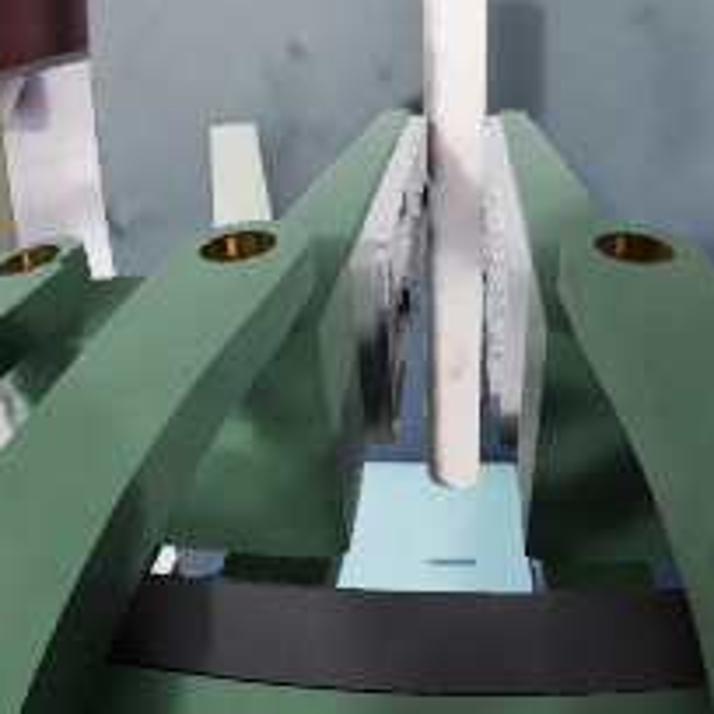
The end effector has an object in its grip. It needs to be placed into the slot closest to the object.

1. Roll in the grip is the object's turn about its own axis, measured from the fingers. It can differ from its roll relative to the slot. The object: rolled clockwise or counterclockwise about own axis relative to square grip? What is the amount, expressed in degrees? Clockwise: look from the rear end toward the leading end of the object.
Can't tell exactly from this view: probably between 20 degrees clockwise and 9 degrees counterclockwise. I'd look again from closer, or from another side.
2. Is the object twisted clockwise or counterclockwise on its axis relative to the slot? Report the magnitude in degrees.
Can't tell exactly from this view: probably between 34 degrees clockwise and 5 degrees clockwise. A closer look or another angle would help.
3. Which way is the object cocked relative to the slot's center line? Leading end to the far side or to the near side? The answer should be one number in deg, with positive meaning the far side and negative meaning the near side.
0
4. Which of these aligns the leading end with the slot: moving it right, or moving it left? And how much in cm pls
0.06 cm left
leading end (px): (452, 487)
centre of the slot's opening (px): (450, 561)
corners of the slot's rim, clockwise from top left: (425, 558), (475, 558), (475, 565), (425, 565)
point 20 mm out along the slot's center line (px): (449, 497)
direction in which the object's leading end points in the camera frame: [0.00, 0.90, 0.43]
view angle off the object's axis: 56 degrees
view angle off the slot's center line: 50 degrees
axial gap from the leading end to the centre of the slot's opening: 2.52 cm
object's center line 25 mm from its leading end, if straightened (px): (452, 388)
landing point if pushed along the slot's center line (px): (452, 570)
